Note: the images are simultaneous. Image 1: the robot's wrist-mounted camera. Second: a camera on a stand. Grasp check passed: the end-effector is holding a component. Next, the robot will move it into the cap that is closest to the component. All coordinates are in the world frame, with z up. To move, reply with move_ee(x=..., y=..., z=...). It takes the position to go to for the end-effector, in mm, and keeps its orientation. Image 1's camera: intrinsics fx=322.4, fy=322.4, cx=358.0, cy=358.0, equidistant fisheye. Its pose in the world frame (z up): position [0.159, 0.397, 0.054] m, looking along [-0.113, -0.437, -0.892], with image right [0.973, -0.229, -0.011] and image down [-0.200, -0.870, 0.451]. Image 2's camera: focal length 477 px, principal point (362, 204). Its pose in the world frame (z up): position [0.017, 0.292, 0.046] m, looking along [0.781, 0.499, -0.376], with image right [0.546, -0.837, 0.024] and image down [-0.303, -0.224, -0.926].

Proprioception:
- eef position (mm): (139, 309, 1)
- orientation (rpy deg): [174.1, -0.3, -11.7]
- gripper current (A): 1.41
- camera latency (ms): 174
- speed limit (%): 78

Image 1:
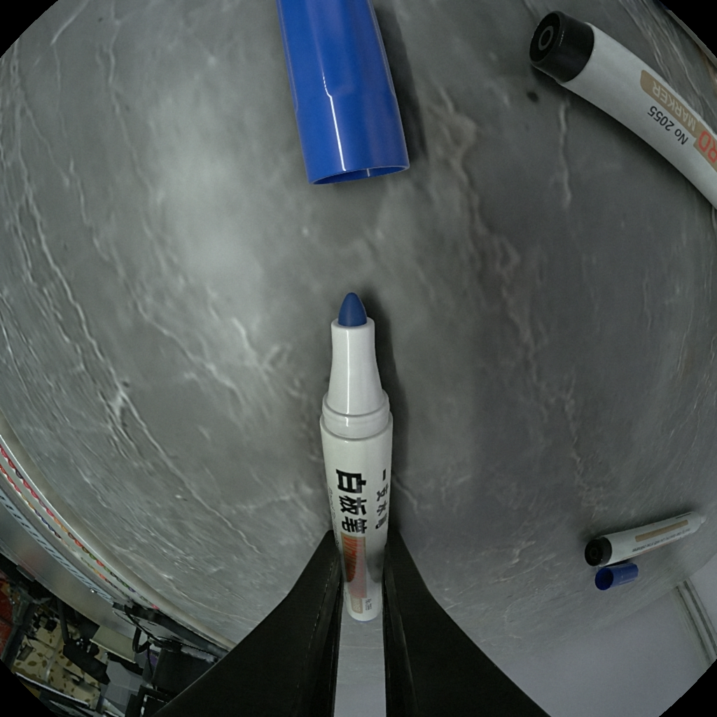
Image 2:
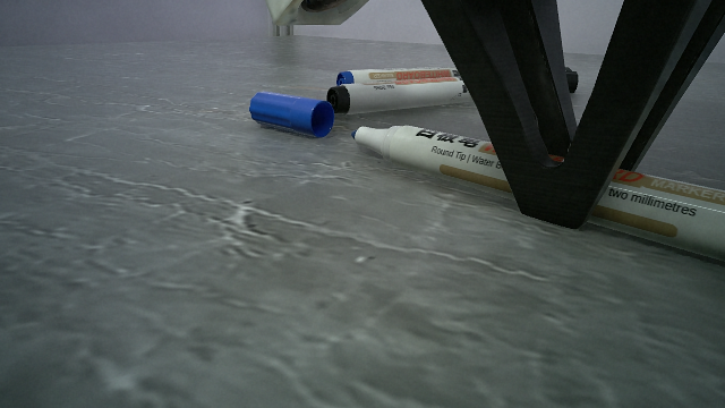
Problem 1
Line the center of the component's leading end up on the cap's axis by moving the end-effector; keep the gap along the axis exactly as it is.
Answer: move_ee(x=143, y=309, z=3)
